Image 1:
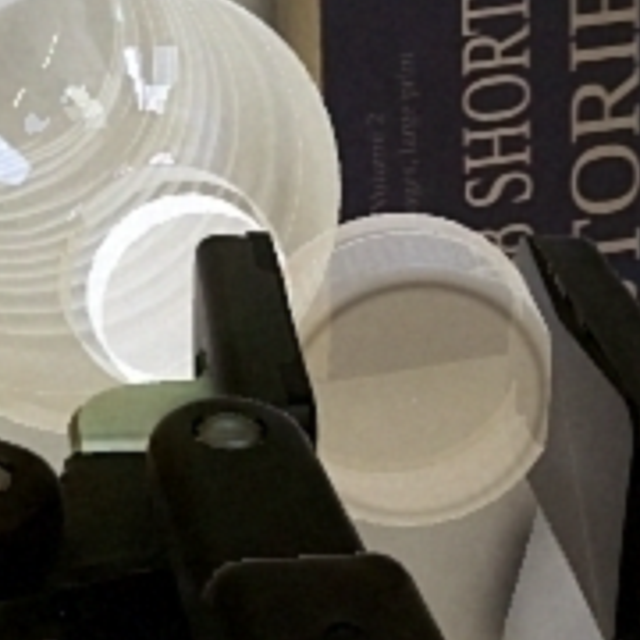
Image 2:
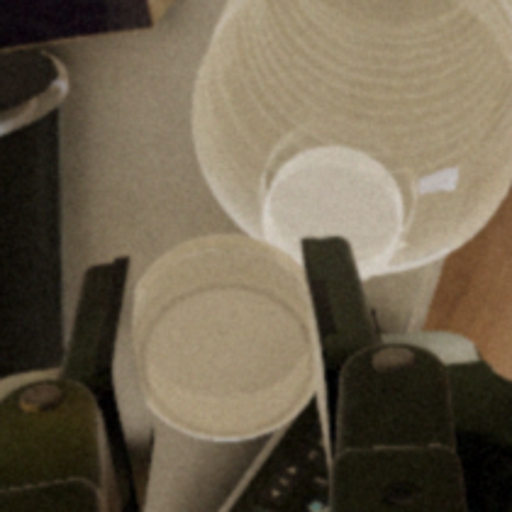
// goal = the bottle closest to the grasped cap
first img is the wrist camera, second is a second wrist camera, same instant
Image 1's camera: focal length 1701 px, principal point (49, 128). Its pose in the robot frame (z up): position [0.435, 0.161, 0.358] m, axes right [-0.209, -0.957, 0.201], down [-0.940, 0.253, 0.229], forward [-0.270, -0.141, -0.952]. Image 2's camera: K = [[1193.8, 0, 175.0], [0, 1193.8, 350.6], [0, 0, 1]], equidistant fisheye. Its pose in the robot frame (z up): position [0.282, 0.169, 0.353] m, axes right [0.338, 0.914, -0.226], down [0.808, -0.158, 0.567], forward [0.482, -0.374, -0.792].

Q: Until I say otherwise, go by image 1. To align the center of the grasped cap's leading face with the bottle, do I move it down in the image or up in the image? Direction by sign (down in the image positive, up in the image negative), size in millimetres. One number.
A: 3.1
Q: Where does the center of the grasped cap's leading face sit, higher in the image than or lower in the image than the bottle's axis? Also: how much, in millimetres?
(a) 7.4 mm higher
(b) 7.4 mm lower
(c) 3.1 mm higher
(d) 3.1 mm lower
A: c
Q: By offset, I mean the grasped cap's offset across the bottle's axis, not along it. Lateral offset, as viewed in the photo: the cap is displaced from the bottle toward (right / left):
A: Right
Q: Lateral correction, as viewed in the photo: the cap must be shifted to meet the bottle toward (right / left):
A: Left
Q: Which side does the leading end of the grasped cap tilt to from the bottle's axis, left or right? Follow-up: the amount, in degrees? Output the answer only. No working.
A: right, 12°
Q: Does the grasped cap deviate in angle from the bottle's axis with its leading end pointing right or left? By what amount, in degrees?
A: right, 12°
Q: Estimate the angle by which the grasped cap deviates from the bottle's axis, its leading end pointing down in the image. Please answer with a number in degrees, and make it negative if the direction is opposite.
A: -5
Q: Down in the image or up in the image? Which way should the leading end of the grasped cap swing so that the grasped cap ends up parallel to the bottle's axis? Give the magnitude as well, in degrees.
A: down, 5°
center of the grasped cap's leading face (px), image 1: (392, 346)
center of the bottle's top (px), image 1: (198, 307)
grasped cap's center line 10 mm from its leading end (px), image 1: (411, 395)
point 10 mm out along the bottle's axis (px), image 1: (225, 339)
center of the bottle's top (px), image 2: (330, 226)
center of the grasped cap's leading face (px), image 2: (226, 322)
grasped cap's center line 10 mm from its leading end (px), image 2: (227, 357)
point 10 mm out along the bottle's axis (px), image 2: (322, 258)
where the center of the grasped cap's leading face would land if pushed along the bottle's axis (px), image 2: (253, 243)
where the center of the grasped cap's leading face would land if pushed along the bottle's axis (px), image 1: (309, 272)
